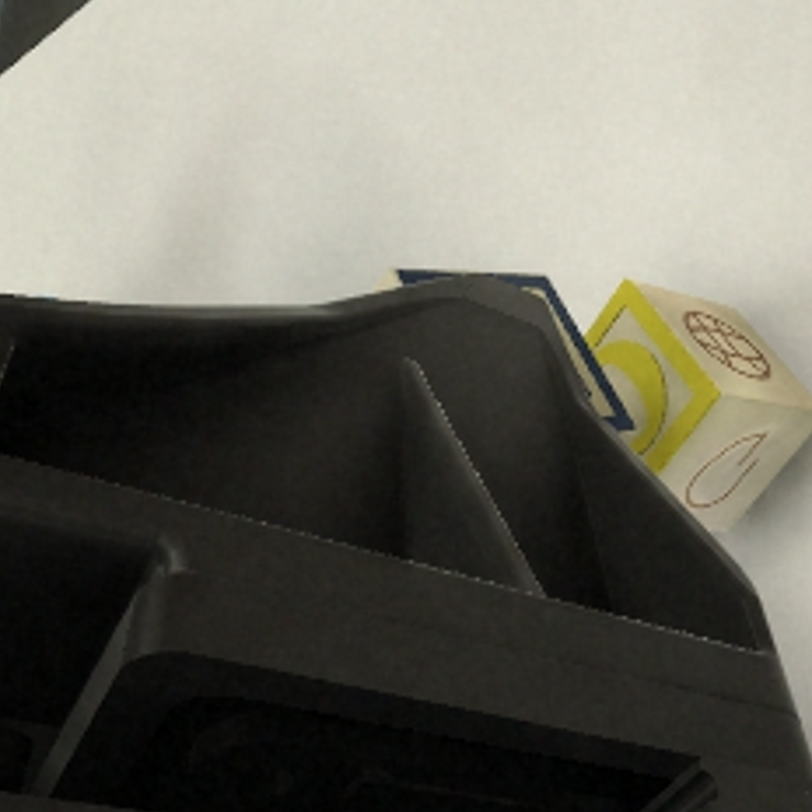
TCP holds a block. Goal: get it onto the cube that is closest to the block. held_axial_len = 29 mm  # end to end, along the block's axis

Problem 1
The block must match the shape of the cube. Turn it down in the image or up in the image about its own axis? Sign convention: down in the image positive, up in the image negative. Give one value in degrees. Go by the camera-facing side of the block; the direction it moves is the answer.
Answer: -11.6
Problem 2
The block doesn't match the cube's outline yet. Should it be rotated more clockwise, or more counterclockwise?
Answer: It should be rotated more counterclockwise.
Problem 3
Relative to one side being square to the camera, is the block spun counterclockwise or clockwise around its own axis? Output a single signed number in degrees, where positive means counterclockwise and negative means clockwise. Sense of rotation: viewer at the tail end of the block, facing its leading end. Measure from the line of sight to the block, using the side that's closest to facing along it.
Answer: 31.8
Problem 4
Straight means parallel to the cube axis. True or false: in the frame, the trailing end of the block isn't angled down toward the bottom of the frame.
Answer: False
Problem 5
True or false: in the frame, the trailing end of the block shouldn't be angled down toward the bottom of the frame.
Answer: True
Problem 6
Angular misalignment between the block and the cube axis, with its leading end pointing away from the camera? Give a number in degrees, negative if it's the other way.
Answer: 5.2
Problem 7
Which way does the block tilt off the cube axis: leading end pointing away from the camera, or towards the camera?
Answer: away
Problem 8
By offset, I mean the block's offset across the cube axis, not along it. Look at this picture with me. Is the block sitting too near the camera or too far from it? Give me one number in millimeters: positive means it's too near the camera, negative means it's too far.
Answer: +2 mm
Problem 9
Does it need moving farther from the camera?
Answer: Yes.
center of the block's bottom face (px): (537, 408)
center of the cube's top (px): (619, 399)
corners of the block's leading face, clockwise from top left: (547, 271), (643, 432), (527, 541), (448, 387)
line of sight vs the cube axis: 44.8°
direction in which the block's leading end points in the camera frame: [0.68, -0.01, 0.73]
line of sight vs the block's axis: 44.8°
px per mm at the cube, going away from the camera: 4.4
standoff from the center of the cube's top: 19 mm
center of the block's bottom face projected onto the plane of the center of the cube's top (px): (625, 420)
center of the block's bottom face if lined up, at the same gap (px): (532, 385)
